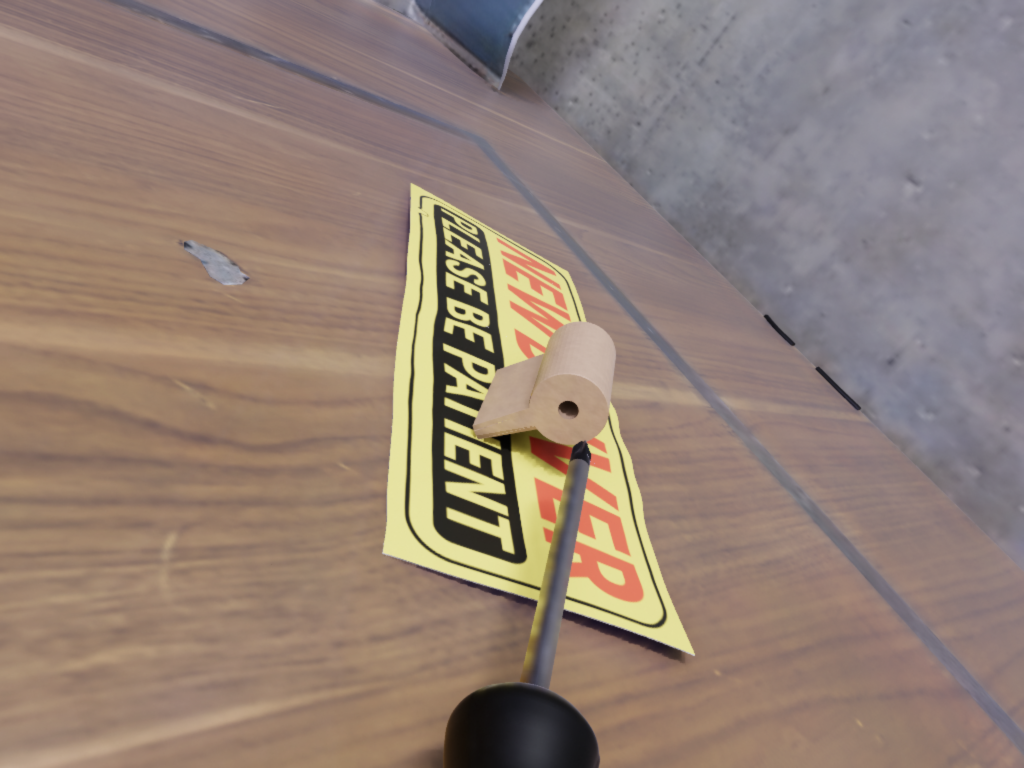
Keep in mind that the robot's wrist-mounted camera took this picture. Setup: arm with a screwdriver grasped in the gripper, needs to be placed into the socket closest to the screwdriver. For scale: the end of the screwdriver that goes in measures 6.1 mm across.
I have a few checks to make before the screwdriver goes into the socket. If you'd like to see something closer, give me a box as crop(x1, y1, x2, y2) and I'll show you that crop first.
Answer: crop(530, 360, 660, 490)
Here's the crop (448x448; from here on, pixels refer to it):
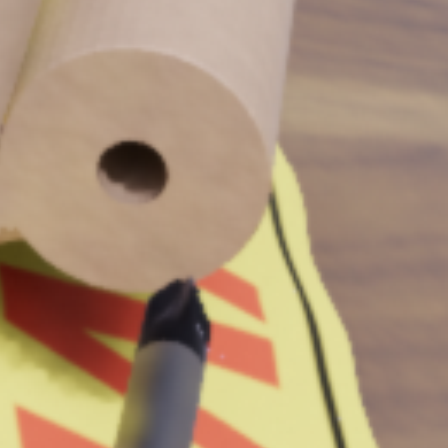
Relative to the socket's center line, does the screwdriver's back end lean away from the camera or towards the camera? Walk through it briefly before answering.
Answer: Leading end at (185, 284)
10 mm back along its center line: (173, 345)
If it were straight, that would be at (175, 342)
The difference has a component of 4.0 px away from the camera
At about 10.34 px/mm, that's 4.0 / 10.34 = 0.4 mm
Its back end leans asin(0.4 / 10) = 2° that way, so its leading end points towards the camera
So: Away
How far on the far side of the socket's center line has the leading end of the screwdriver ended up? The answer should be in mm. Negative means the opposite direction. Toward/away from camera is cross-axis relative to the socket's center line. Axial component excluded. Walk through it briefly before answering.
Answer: Leading end at (185, 284), socket at (132, 173)
Gap along the axis ≈ 21.0 mm
Pushed straight in, it lands at (204, 175)
Its miss has a component of 12.0 px towards the camera
Scale that way ≈ 9.52 px/mm
Offset = 12.0 / 9.52 = 1.3 mm
So: -1.3
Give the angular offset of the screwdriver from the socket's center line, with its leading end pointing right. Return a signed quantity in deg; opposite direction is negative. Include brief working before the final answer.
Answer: Leading end at (185, 284)
10 mm back along its center line: (173, 345)
If it were straight, that would be at (175, 342)
The difference has a component of 2.0 px left
At about 12.03 px/mm, that's 2.0 / 12.03 = 0.2 mm
Its back end leans asin(0.2 / 10) = 1° that way, so its leading end points right
So: 1
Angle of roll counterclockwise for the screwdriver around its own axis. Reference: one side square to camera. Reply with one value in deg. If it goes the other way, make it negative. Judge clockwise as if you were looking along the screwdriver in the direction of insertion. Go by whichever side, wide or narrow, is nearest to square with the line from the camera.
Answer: 27
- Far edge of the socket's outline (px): (126, 204)
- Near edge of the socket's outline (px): (138, 141)
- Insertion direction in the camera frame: [0.16, -0.42, 0.89]
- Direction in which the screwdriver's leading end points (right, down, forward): [0.18, -0.45, 0.87]
